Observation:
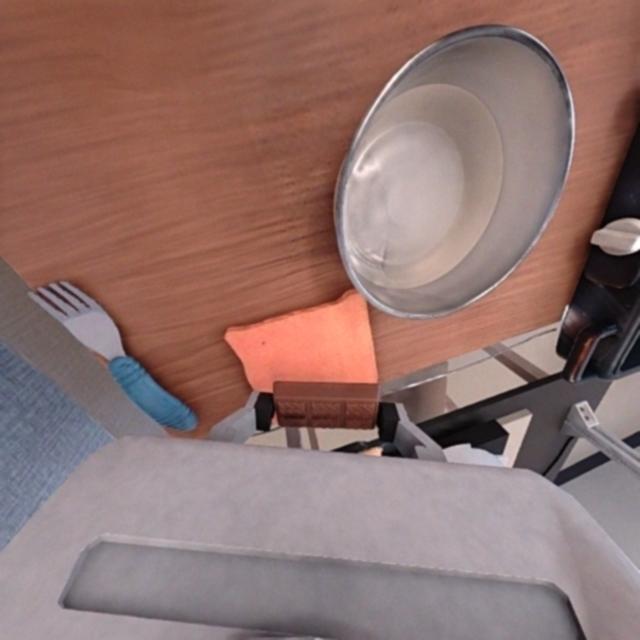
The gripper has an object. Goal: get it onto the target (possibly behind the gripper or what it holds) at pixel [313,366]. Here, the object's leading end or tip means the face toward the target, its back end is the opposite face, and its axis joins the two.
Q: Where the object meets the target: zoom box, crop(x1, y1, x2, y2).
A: crop(150, 220, 430, 500)
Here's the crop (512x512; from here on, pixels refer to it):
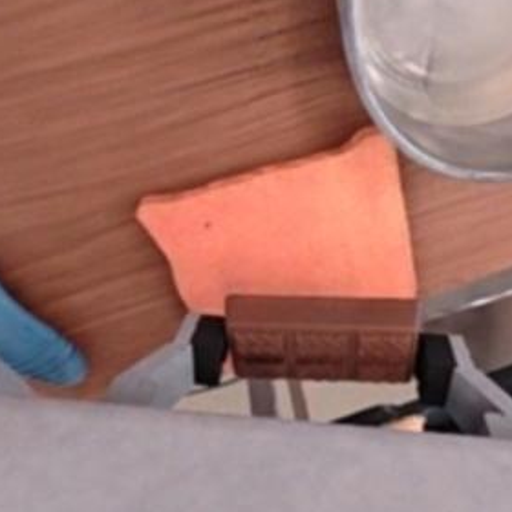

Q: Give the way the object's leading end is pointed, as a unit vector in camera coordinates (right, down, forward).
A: [0.06, -0.50, 0.86]

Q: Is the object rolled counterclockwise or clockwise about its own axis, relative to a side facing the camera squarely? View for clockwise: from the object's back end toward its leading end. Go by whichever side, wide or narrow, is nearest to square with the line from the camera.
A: counterclockwise

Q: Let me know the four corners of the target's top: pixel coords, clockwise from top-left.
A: [130, 209], [394, 126], [419, 310], [223, 378]

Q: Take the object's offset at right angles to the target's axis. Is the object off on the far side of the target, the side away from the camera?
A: No

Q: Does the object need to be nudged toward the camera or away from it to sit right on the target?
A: Away from it

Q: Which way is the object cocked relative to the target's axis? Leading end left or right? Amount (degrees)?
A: right, 16°

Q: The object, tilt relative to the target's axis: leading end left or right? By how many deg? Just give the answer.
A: right, 16°

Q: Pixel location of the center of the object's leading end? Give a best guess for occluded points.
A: [322, 330]

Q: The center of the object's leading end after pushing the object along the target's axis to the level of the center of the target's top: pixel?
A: [300, 263]

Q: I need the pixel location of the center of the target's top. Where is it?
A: [298, 267]

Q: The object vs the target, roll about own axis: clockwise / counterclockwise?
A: clockwise

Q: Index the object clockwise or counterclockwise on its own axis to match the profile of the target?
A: counterclockwise

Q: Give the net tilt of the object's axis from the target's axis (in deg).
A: 16°
